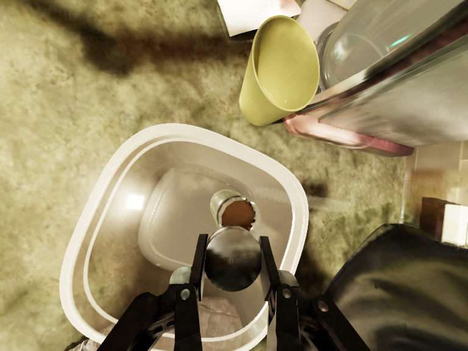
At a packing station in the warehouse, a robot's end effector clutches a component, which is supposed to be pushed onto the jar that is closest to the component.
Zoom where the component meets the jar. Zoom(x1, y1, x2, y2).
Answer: zoom(140, 140, 330, 330)
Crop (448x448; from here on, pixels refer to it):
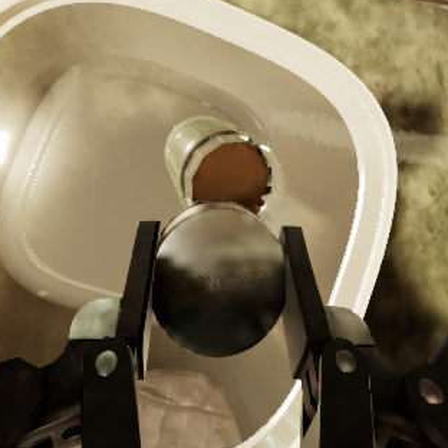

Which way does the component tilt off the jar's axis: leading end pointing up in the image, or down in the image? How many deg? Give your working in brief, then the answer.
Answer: Leading end at [216, 267]
10 mm back along its center line: [218, 276]
If it were straight, that would be at [222, 281]
The difference has a component of 5.2 px up in the image
At about 3.15 px/mm, that's 5.2 / 3.15 = 1.7 mm
Its rear end leans asin(1.7 / 10) = 10° that way, so its leading end points down in the image
Answer: 10 degrees down

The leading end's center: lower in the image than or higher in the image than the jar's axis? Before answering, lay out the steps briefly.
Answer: Leading end at [216, 267], jar at [238, 188]
Gap along the axis ≈ 7.6 mm
Pushed straight on, it lands at [211, 257]
Its miss has a component of 67.4 px down in the image
Scale that way ≈ 2.74 px/mm
Offset = 67.4 / 2.74 = 24.6 mm
Answer: Lower

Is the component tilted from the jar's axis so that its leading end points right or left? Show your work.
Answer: Leading end at [216, 267]
10 mm back along its center line: [218, 276]
If it were straight, that would be at [222, 281]
The difference has a component of 4.3 px left
At about 3.08 px/mm, that's 4.3 / 3.08 = 1.4 mm
Its rear end leans asin(1.4 / 10) = 8° that way, so its leading end points right
Answer: Right

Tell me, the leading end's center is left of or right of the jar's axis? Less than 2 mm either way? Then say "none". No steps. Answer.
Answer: Left

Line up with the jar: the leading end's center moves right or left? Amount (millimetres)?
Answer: 9.8 mm right

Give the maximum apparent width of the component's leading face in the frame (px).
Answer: 139

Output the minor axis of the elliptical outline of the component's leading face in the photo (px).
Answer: 129
